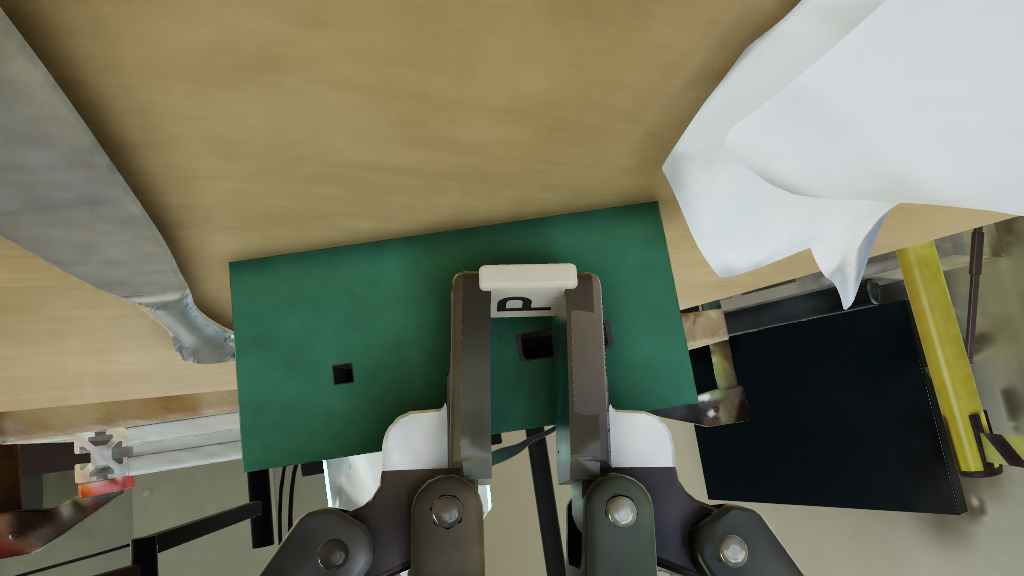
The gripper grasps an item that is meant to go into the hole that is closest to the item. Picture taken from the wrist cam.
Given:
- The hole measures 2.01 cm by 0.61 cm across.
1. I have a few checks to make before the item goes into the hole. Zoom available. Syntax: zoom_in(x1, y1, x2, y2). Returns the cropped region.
zoom_in(330, 170, 610, 450)
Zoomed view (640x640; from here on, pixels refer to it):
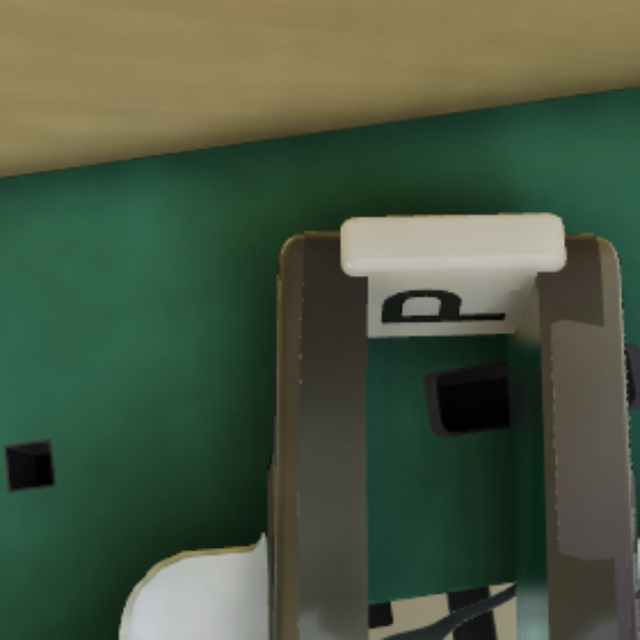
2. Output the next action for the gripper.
Swing the item's back end 3° to the left and 10° toward the bottom of the picture, pivoting on its leading end. Twist it 6° anticlockwise, as seen from its back end. Move the item 10.2 mm to the right and 5.7 mm toward the bottom of the picture. Then push it straight in.
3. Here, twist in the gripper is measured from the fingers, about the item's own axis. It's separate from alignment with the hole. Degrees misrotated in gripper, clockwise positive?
-2°
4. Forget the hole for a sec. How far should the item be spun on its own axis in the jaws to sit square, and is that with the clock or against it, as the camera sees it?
2 degrees with the clock
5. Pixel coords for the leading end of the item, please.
[438, 314]
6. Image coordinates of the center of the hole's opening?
[535, 390]
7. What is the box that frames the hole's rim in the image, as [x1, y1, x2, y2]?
[434, 346, 637, 434]
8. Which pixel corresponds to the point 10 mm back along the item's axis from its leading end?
[446, 276]
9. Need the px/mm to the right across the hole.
9.7
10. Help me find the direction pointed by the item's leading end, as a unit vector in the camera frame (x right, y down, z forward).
[-0.06, 0.36, 0.93]
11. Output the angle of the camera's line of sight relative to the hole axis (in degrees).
8
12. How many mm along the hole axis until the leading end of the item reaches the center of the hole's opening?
Can't tell exactly when looking along the axis: roughly 3 to 20 mm. A side view would help.
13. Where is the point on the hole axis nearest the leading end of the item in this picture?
[547, 374]
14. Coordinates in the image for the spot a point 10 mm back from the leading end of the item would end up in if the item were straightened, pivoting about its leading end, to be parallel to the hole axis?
[440, 296]
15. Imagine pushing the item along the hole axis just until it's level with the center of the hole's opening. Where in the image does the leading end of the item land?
[436, 335]
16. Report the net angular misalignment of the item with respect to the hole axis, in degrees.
11
